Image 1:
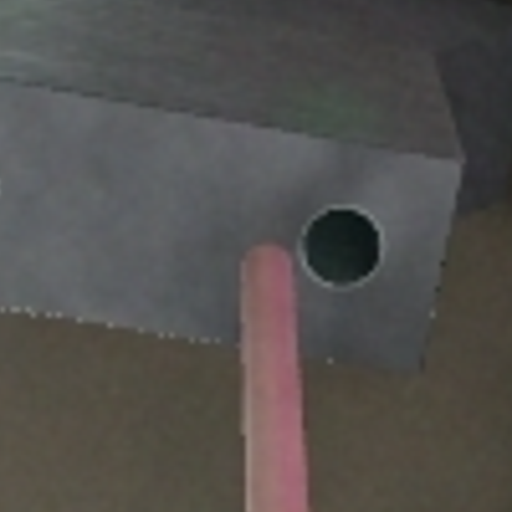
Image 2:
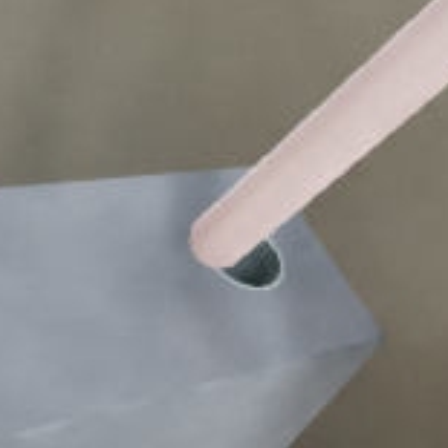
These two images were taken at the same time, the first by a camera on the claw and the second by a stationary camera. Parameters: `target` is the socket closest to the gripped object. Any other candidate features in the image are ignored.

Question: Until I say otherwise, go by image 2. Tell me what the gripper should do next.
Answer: Swing the gripped object's rear end 10° left and 4° away from the camera, pivoting on its leading end. Move the gripped object 0.0031 m right and 0.0075 m away from the camera. Then guide it straight in.
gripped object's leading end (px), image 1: (266, 259)
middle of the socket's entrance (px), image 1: (342, 247)
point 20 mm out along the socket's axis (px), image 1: (351, 312)
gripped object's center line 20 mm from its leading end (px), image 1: (271, 360)
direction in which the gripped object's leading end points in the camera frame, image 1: [-0.07, -0.68, 0.73]
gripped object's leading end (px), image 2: (206, 250)
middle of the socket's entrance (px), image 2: (243, 254)
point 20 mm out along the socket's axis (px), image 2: (347, 114)
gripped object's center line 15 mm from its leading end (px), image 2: (304, 163)
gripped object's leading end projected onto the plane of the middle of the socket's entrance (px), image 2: (188, 276)
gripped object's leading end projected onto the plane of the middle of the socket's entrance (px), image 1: (266, 247)
